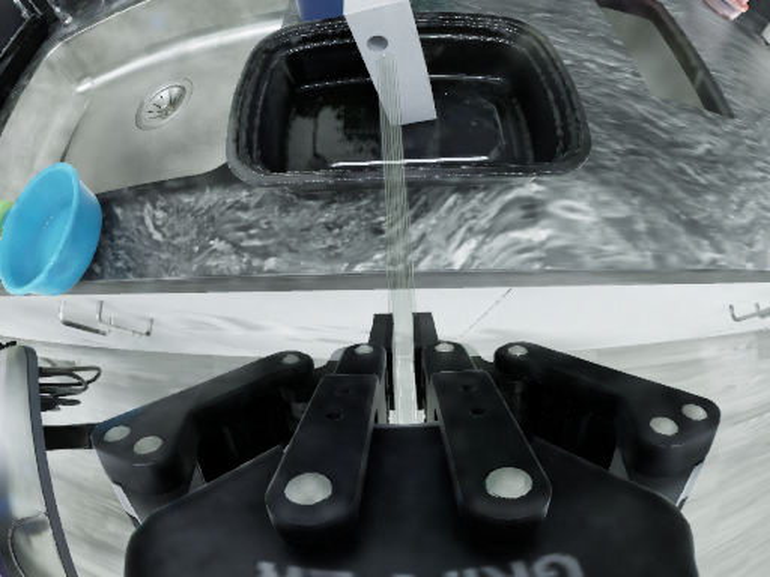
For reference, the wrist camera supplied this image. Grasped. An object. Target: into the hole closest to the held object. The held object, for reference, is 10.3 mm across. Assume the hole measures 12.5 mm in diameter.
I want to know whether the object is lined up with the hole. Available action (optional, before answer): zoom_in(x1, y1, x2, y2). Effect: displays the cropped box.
zoom_in(300, 0, 460, 160)
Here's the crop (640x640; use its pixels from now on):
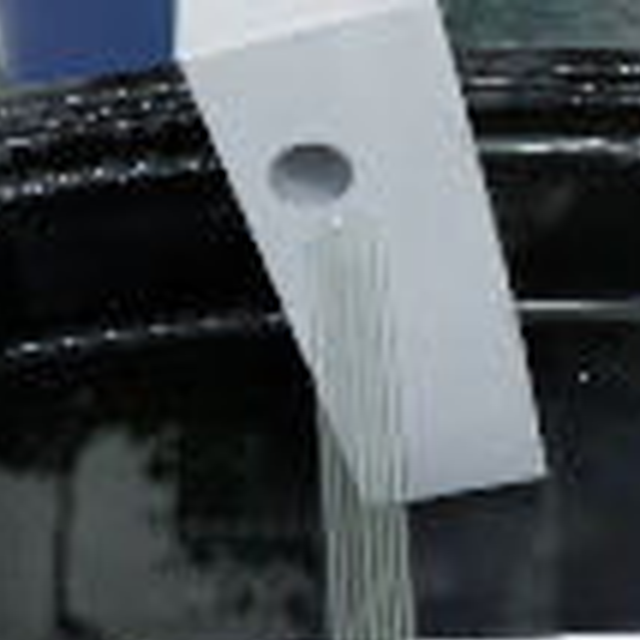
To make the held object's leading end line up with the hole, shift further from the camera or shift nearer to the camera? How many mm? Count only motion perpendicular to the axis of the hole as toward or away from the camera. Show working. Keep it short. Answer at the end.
Leading end at x=345, y=239, hole at x=310, y=175
Gap along the axis ≈ 13.5 mm
Pushed straight in, it lands at x=339, y=183
Its miss has a component of 9.8 px further from the camera
Scale that way ≈ 5.22 px/mm
Offset = 9.8 / 5.22 = 1.9 mm
Answer: nearer, 1.9 mm
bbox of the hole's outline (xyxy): [266, 142, 354, 207]
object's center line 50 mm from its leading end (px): x=363, y=495
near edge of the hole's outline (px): x=307, y=142
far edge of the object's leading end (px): x=347, y=266
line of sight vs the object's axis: 38°
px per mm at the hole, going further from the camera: 5.2
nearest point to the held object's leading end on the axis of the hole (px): x=314, y=231
